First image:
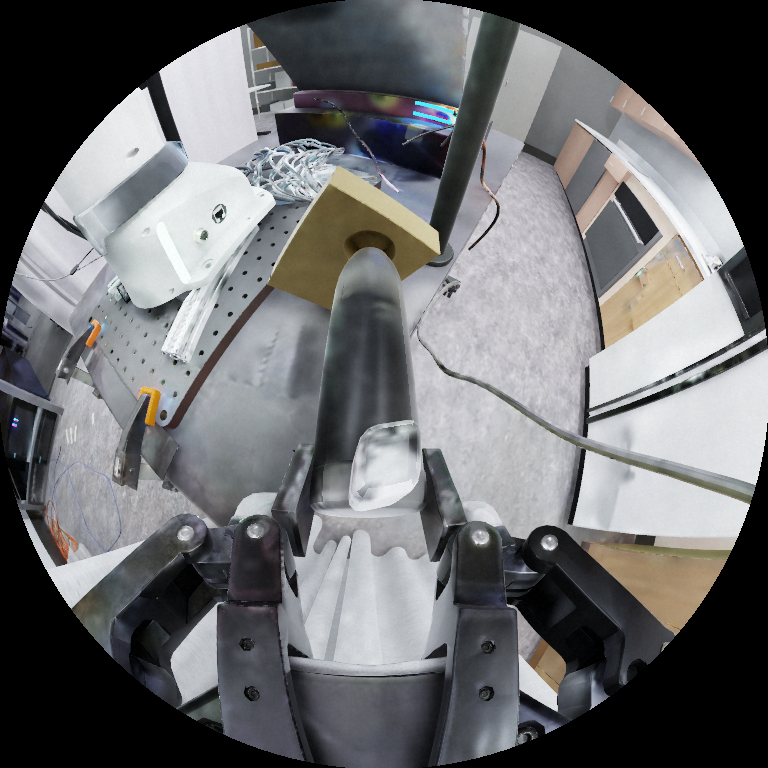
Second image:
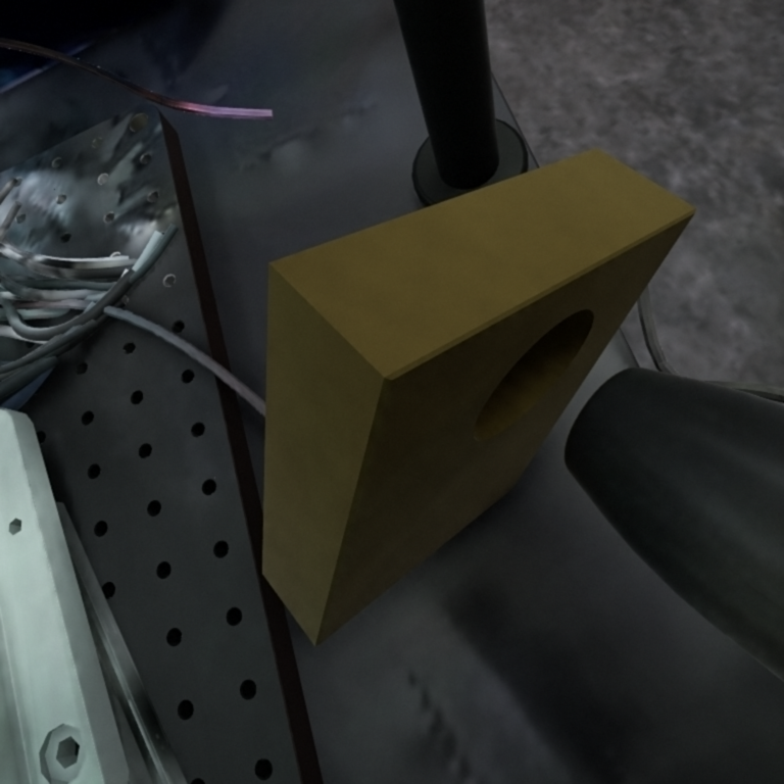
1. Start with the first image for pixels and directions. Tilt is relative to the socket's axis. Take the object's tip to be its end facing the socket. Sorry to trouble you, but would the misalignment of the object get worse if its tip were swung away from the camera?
Yes

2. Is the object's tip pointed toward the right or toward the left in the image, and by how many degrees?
Toward the left, 3°

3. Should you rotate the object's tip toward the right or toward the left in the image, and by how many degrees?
Toward the right, 3°

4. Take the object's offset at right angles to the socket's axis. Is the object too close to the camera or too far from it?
Too close

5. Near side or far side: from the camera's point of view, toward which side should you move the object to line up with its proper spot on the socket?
Far side

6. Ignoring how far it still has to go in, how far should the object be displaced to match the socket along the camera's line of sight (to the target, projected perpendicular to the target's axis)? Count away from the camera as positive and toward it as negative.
+4.4 mm

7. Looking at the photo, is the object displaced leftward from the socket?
No

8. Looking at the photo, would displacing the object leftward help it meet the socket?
Yes

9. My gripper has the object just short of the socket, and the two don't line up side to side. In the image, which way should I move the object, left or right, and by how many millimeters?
Left, 1.5 mm
